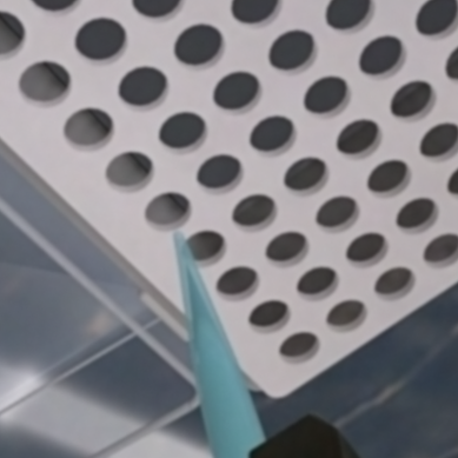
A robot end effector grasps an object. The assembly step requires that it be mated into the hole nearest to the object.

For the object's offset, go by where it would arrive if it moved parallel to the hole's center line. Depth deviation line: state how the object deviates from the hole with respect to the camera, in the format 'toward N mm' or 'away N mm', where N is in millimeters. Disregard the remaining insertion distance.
toward 1.8 mm
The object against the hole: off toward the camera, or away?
toward the camera
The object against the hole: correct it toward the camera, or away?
away
